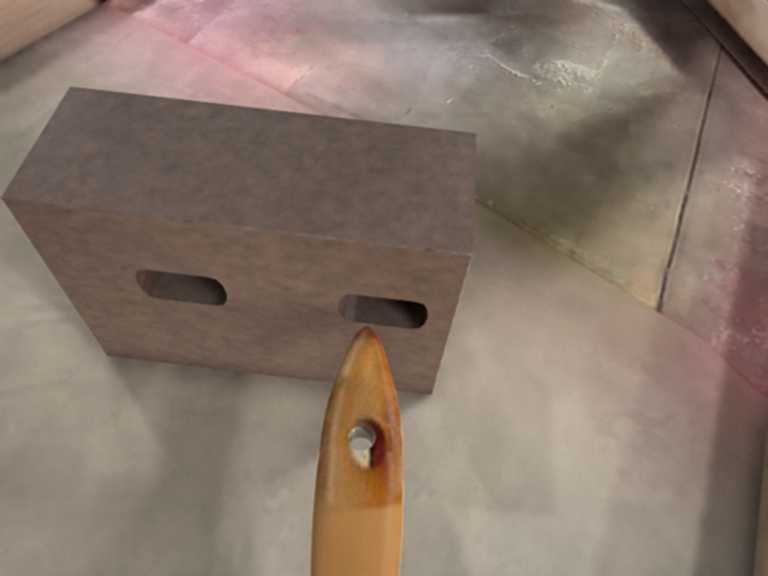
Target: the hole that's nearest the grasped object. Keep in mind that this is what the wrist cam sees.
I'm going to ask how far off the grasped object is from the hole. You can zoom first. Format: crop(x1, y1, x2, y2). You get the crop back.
crop(220, 196, 600, 576)
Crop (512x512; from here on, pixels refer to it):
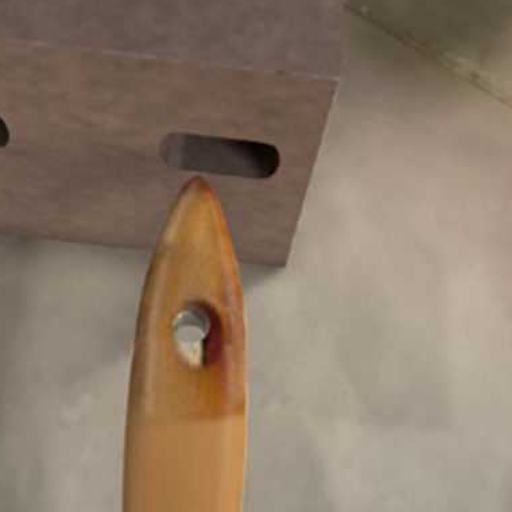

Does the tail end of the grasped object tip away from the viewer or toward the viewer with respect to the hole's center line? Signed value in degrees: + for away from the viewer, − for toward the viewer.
1

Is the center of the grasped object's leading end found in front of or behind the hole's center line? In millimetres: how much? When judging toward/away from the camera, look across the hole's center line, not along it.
2.2 mm in front

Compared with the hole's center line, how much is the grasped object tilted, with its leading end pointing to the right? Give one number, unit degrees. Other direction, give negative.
-4

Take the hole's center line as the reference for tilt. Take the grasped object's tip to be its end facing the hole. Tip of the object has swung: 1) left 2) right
1

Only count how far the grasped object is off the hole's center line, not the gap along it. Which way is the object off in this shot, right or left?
It's off to the left.

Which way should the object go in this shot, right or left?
It should go right.
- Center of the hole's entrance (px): (219, 156)
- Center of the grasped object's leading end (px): (197, 178)
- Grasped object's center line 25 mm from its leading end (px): (192, 296)
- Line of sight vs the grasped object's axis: 60 deg
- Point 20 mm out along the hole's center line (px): (208, 243)
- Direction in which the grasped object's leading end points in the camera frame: [0.03, -0.83, 0.56]
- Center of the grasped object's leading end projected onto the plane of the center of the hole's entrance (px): (202, 148)
